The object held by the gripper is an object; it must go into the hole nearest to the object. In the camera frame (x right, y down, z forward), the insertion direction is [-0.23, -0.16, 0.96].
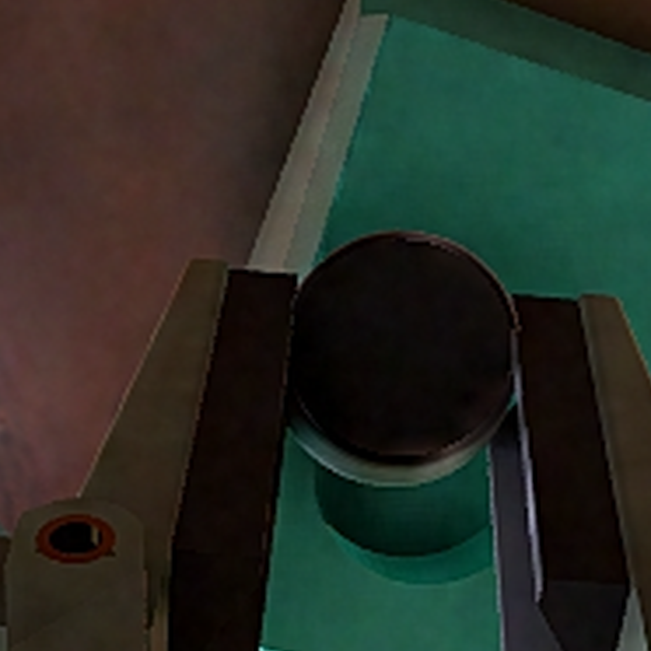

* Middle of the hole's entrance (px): (435, 467)
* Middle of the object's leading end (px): (393, 363)
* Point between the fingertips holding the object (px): (396, 372)
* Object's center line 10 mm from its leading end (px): (398, 354)
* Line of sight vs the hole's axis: 20 degrees
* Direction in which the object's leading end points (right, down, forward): [-0.07, 0.13, 0.99]
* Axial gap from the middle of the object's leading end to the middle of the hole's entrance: 17 mm
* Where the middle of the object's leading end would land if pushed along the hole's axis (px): (365, 337)
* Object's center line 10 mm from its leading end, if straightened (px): (412, 380)
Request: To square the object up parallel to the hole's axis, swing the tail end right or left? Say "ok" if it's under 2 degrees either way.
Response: Right
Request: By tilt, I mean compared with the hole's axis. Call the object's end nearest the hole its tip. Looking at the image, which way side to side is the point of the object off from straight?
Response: Right
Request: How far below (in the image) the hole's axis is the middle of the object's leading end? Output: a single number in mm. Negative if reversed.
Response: -18
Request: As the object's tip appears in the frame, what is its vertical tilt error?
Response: Tip tilted down
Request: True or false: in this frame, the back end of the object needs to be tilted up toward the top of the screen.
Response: False
